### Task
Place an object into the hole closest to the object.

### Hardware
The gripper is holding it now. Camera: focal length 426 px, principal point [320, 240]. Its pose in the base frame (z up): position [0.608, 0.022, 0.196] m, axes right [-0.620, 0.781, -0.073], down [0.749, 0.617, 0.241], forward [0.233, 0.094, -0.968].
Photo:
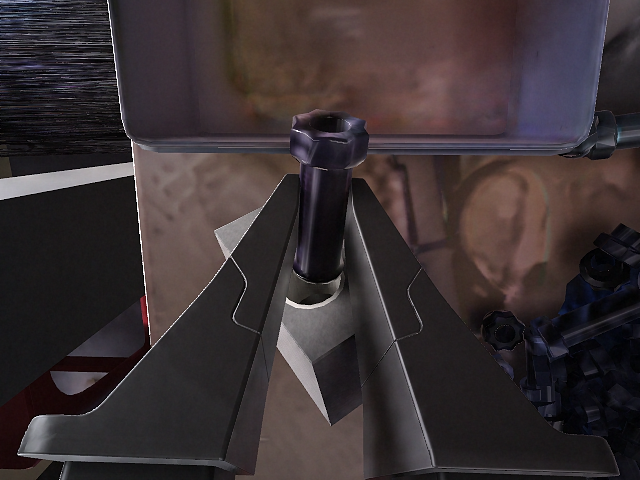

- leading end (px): [317, 267]
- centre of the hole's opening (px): [311, 281]
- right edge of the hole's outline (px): [340, 274]
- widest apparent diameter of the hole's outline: 59 px
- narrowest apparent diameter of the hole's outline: 44 px
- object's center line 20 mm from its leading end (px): [322, 213]
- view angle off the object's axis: 48°
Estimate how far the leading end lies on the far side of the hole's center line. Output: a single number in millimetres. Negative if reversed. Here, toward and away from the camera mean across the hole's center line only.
+2.3
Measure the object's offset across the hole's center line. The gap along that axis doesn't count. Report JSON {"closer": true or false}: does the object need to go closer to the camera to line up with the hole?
{"closer": true}
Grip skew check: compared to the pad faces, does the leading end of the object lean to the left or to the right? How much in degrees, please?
0°
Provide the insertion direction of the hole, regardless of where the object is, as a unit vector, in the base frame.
[0.60, 0.62, -0.50]
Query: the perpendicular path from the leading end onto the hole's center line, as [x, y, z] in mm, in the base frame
[2.7, -0.7, 2.4]
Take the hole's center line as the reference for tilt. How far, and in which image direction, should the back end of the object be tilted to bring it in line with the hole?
13° to the left
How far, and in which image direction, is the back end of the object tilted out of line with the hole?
13° to the right
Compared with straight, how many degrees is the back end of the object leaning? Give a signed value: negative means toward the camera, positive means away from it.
+4°
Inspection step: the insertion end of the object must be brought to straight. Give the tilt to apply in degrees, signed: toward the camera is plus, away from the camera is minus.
-4°
